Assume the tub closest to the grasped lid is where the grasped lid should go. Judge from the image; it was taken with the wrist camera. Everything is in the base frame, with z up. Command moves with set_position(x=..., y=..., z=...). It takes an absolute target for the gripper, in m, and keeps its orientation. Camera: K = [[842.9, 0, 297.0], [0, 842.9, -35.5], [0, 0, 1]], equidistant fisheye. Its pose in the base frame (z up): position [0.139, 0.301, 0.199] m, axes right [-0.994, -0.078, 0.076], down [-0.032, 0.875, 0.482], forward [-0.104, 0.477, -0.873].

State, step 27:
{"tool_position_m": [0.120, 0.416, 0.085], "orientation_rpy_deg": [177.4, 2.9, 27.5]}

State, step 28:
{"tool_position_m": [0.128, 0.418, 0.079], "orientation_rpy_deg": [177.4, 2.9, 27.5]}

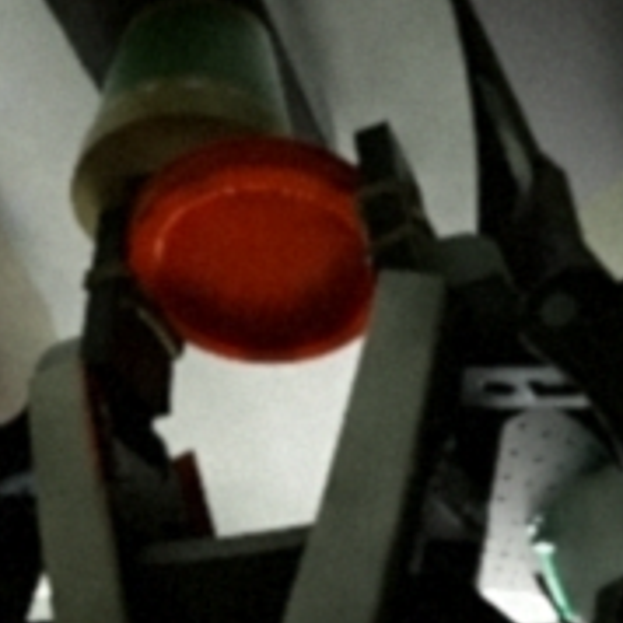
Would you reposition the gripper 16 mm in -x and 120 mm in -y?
set_position(x=0.112, y=0.298, z=0.079)

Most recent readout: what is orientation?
[177.4, 2.9, 27.5]
